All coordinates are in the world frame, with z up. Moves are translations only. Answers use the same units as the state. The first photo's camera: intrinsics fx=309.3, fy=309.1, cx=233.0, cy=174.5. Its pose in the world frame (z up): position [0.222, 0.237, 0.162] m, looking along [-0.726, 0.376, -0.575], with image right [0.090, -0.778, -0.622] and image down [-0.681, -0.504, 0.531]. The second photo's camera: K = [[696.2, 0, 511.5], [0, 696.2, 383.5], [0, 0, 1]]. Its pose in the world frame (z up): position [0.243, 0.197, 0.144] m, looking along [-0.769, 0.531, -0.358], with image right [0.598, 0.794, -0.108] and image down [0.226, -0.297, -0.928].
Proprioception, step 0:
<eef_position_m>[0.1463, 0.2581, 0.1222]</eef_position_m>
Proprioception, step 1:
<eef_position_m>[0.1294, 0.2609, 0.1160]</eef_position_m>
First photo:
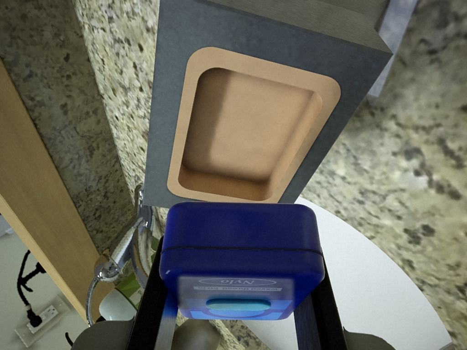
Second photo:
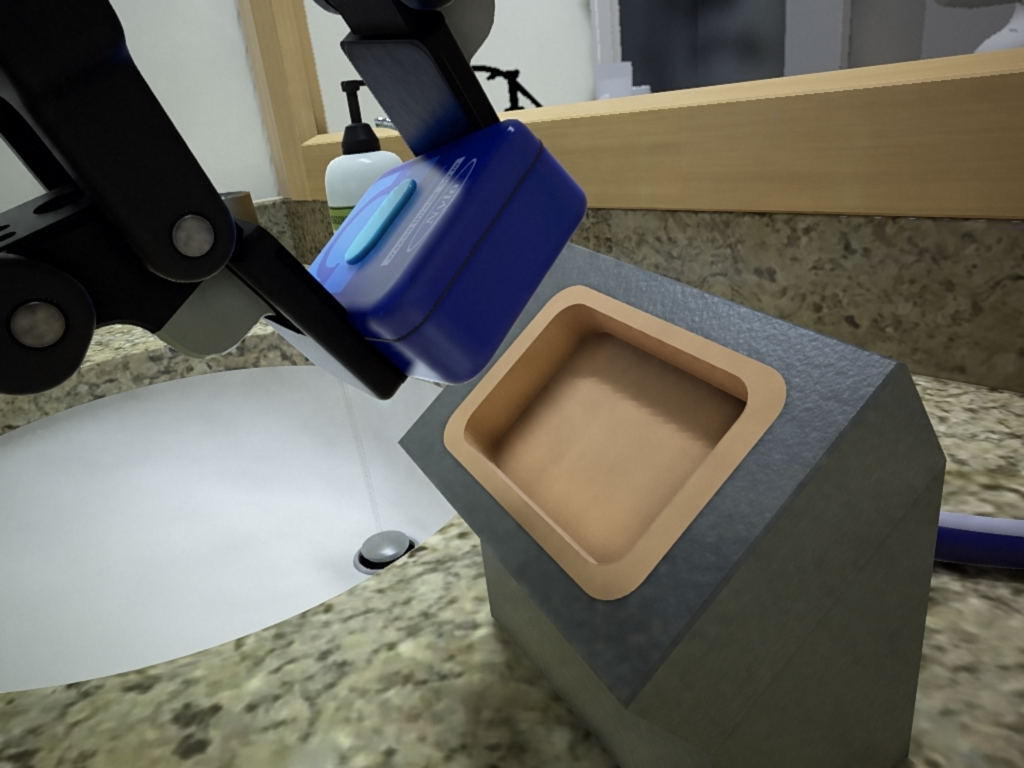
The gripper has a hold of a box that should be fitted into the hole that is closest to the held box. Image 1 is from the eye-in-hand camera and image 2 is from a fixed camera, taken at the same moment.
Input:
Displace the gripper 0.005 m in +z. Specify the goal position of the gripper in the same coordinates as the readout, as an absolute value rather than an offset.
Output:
[0.1294, 0.2609, 0.1210]
